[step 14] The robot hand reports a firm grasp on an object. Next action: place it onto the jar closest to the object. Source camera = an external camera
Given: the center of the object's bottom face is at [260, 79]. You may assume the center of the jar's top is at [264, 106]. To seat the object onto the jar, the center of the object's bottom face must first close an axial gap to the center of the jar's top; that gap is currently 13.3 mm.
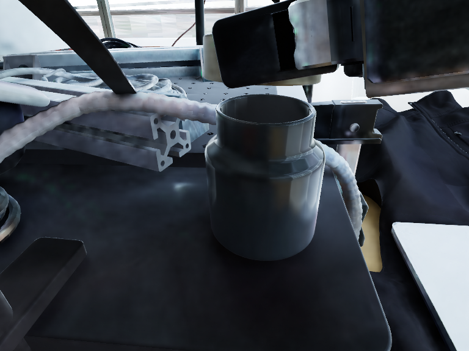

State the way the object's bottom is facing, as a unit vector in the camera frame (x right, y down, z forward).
[-0.02, 0.92, 0.39]

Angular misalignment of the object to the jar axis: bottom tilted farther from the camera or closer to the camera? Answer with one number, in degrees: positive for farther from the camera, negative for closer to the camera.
-8

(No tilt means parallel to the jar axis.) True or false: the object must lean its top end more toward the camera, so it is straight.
True

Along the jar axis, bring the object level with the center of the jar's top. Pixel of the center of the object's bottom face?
[260, 110]

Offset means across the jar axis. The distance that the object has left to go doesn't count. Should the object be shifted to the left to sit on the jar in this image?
No

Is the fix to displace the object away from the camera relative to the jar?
Yes

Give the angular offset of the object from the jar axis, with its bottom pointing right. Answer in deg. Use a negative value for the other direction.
-2
